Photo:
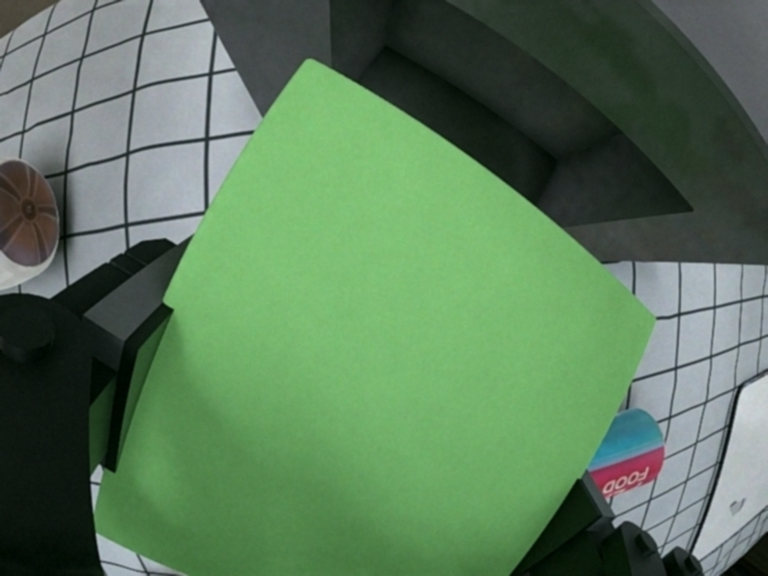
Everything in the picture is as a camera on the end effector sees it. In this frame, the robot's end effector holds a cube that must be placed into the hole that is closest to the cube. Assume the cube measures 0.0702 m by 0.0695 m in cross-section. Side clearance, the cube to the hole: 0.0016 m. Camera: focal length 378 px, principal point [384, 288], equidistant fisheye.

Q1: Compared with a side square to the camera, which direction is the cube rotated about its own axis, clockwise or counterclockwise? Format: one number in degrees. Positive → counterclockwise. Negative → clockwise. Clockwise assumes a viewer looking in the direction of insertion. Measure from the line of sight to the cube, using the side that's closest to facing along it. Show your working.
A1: Across its leading end, its midline runs from [295, 138] to [547, 298]
Square to the camera, that would run from [300, 156] to [572, 300]
So it's rolled about 18° clockwise
Answer: -18
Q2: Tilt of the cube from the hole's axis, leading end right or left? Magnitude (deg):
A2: 3° left
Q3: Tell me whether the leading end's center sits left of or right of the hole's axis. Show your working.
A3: Leading end at [438, 224], hole at [466, 136]
Gap along the axis ≈ 21.5 mm
Pushed straight in, it lands at [484, 147]
Its miss has a component of 20.1 px right
Scale that way ≈ 4.37 px/mm
Offset = 20.1 / 4.37 = 4.6 mm
Answer: Right
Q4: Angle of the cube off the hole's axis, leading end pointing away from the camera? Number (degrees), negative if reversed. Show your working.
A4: Leading end at [438, 224]
50 mm back along its center line: [329, 427]
If it were straight, that would be at [321, 417]
The difference has a component of 4.5 px towards the camera
At about 1.68 px/mm, that's 4.5 / 1.68 = 2.7 mm
Its tail end leans asin(2.7 / 50) = 3° that way, so its leading end points away from the camera
Answer: +3
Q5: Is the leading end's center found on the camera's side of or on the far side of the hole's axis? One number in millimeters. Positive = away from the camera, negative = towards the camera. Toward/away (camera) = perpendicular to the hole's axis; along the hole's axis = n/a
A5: 0.0
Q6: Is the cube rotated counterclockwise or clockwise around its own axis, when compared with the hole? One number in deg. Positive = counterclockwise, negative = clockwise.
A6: -8
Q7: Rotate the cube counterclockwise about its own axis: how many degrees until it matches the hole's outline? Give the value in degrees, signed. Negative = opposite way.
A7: +8
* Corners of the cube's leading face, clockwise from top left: [308, 53], [659, 318], [481, 287], [292, 174]
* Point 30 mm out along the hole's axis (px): [400, 246]
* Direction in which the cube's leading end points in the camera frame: [0.47, -0.88, 0.05]
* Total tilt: 4°
